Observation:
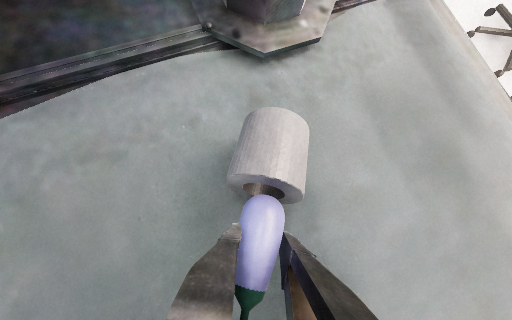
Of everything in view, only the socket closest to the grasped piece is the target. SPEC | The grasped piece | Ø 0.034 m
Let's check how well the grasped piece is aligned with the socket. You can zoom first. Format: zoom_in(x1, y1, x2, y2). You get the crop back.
zoom_in(150, 90, 380, 320)
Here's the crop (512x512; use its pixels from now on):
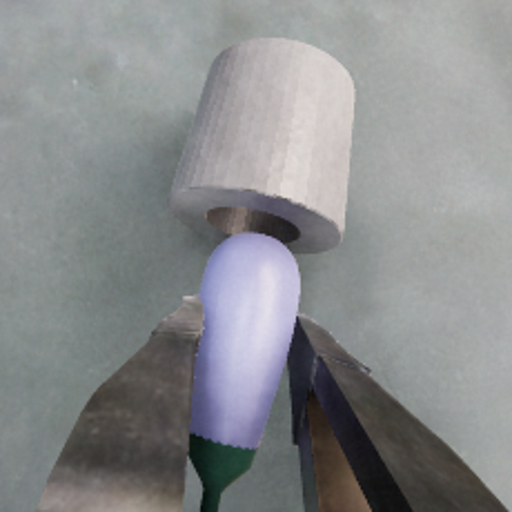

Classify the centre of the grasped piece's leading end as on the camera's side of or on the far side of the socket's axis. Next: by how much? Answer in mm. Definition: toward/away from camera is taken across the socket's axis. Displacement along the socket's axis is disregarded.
Can't tell exactly from this view: somewhere between 2.0 mm to the camera's side and 9.0 mm to the far side. I'd look again from closer, or from another side.

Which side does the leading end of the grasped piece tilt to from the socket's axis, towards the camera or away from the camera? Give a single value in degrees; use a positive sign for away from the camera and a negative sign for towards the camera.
1

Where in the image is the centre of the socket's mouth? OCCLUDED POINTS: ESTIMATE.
(252,226)

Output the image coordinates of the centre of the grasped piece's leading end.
(259,236)

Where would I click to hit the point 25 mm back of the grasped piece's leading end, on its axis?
(246,306)

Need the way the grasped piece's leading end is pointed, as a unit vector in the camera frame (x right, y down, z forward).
[0.20, -0.86, 0.47]

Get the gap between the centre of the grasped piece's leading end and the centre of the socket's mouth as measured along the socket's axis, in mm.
2.3

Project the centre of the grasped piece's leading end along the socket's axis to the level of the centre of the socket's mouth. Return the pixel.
(260,230)

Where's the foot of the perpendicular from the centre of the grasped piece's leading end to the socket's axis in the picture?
(250,232)
